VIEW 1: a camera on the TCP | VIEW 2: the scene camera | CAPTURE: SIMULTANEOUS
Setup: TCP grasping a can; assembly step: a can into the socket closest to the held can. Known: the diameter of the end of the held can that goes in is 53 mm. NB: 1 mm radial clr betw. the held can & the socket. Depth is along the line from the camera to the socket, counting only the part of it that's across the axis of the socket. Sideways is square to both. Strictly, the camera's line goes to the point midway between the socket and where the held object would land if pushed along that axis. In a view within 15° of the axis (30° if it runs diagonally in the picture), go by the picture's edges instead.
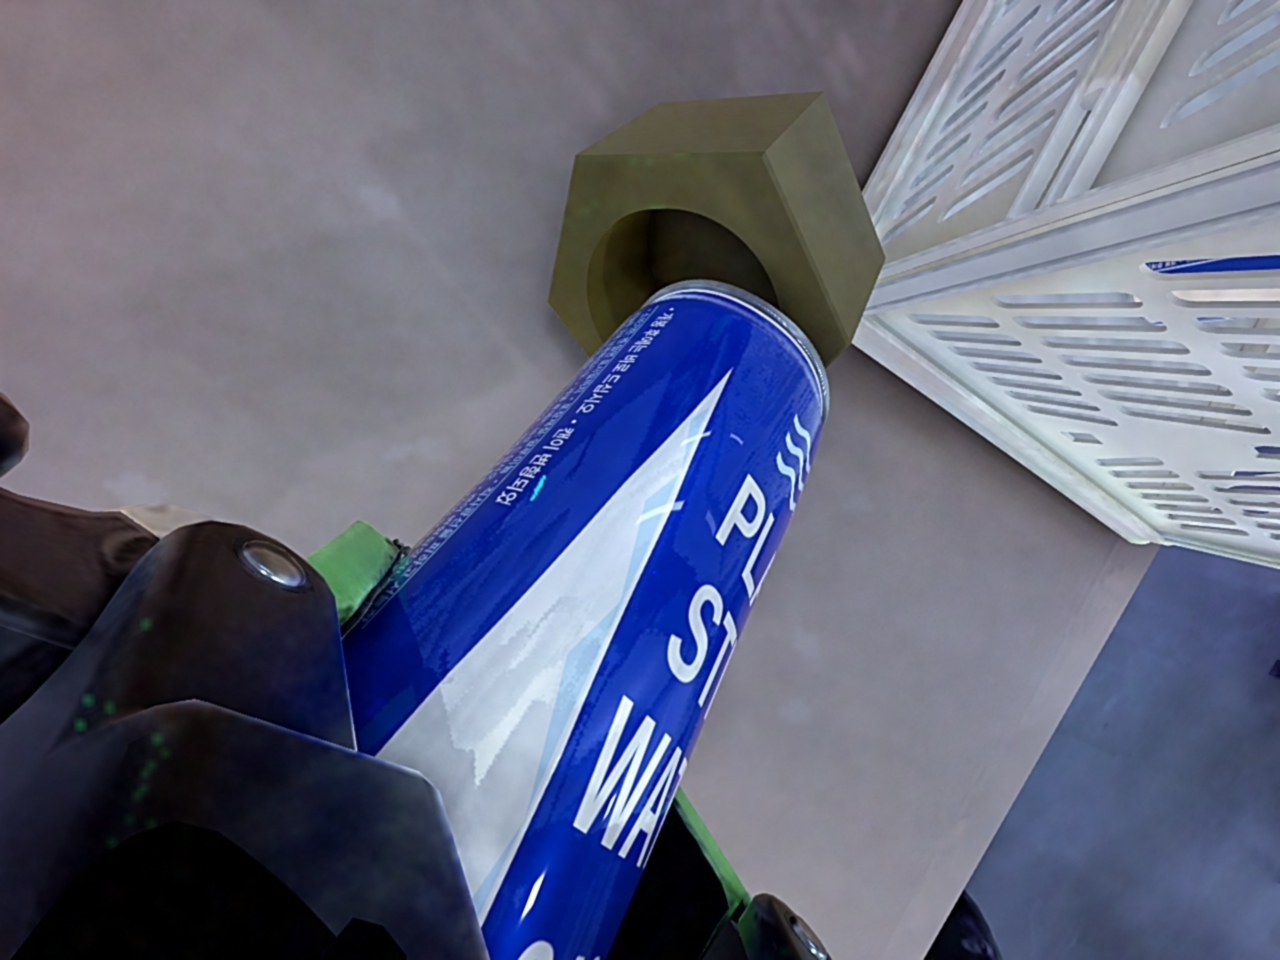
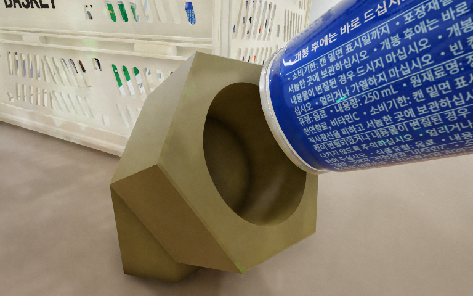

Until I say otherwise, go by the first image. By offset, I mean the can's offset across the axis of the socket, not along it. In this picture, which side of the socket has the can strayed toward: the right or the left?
It has strayed toward the right.
